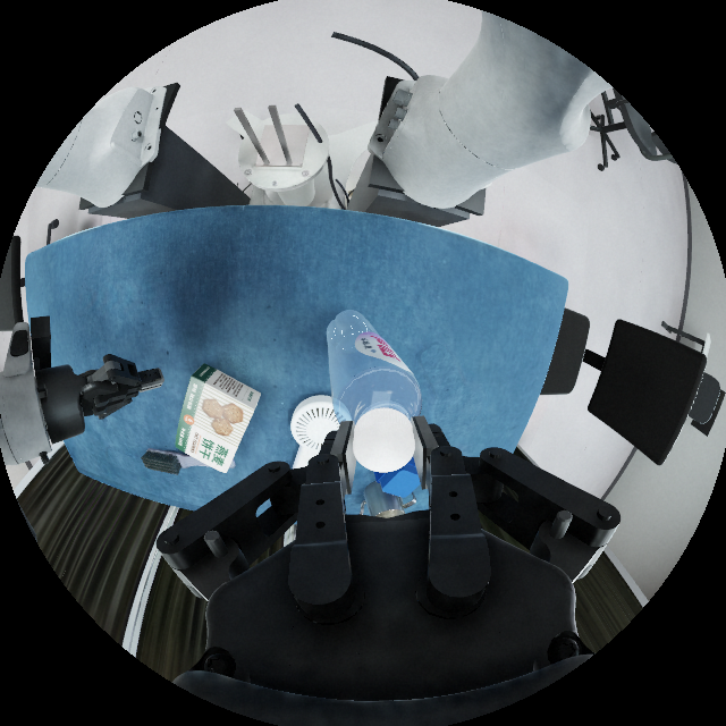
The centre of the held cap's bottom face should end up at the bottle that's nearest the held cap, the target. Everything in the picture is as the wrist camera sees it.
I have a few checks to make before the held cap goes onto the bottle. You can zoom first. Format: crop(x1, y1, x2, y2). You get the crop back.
crop(310, 360, 430, 480)
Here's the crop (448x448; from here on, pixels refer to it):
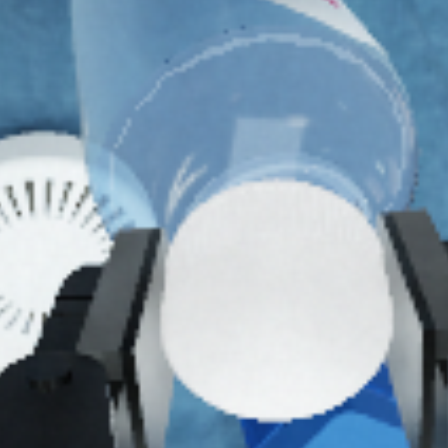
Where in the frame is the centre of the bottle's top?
(279, 248)
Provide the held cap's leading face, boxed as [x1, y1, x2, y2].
[165, 179, 384, 365]
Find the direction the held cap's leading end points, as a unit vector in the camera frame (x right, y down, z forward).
[0.05, -0.27, 0.96]
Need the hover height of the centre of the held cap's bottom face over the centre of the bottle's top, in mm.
12.6
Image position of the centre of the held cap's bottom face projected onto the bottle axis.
(298, 296)
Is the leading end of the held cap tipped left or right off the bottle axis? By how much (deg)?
9 degrees right
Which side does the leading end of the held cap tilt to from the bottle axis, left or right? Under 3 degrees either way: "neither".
right
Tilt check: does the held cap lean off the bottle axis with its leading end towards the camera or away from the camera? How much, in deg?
9 degrees away
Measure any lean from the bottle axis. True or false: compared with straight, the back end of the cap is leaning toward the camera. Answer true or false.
true
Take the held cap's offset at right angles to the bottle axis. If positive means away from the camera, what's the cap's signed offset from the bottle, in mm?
-5.0 mm
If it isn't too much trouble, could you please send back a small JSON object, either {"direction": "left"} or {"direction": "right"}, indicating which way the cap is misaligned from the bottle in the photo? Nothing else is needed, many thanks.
{"direction": "left"}
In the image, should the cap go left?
No
